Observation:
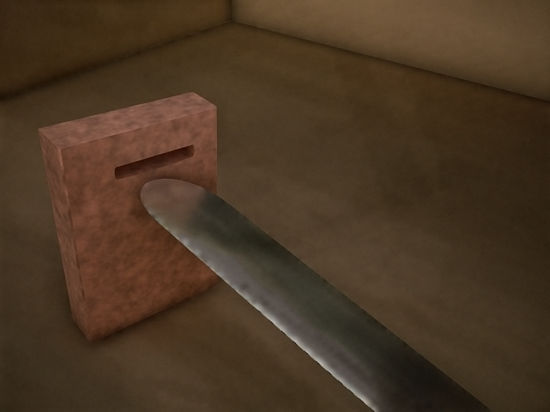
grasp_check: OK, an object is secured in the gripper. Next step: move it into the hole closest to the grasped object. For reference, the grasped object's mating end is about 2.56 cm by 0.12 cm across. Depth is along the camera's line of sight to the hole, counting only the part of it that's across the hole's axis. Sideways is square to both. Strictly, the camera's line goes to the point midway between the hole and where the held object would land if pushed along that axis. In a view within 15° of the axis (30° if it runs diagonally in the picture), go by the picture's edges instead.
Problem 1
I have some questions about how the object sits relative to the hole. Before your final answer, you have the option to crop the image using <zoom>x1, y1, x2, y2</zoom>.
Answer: <zoom>60, 50, 400, 390</zoom>
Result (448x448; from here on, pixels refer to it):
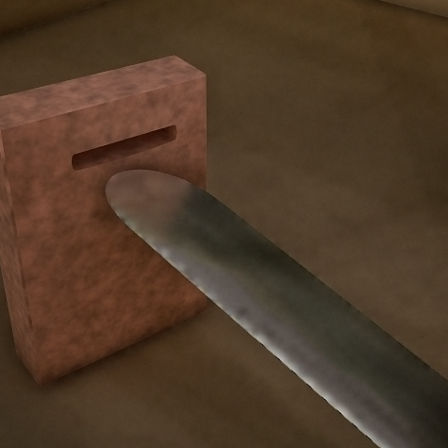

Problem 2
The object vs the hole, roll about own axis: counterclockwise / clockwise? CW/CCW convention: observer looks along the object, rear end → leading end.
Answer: Clockwise

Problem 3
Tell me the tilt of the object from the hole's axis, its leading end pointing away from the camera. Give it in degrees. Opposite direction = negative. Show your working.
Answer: If it were straight, the object would be seen about 40° from end-on
It's seen about 50° from end-on
Its rear end leans 50 - 40 = 10° away from the camera, so its leading end points towards the camera
Answer: -10
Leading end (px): (126, 171)
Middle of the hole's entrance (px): (126, 147)
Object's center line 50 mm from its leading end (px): (264, 288)
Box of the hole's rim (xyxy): [71, 124, 177, 170]
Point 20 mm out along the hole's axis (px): (170, 182)
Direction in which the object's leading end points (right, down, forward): [-0.70, -0.52, 0.49]
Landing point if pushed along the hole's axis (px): (120, 166)
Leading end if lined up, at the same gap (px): (133, 153)
